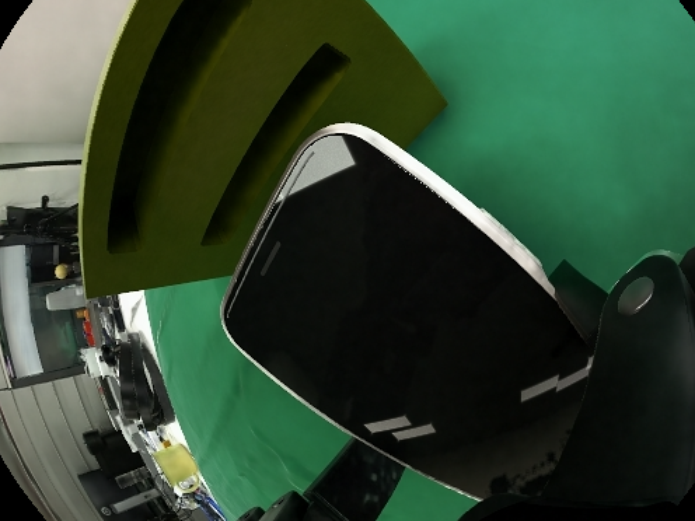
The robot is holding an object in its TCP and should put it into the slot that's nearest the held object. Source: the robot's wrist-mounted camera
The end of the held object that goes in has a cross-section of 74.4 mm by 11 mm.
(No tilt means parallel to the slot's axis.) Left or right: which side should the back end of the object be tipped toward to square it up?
Left
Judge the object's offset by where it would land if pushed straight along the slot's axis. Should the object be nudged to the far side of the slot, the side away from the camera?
No
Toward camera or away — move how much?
1.5 mm toward the camera.
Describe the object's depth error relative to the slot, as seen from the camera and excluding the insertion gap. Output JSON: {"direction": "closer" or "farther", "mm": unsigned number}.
{"direction": "farther", "mm": 1.5}
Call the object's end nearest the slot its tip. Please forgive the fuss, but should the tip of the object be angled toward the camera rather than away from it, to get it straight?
No
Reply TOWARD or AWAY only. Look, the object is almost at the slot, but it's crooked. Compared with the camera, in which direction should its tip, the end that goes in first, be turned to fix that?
AWAY
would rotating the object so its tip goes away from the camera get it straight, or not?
yes
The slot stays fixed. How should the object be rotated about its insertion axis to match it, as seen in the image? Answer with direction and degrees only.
counterclockwise 2 degrees
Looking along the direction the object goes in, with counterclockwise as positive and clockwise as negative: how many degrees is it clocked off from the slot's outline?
-2°
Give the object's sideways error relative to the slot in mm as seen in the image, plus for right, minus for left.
-10.9 mm
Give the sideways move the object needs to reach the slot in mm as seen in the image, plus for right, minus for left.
+10.9 mm
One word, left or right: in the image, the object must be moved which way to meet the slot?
right
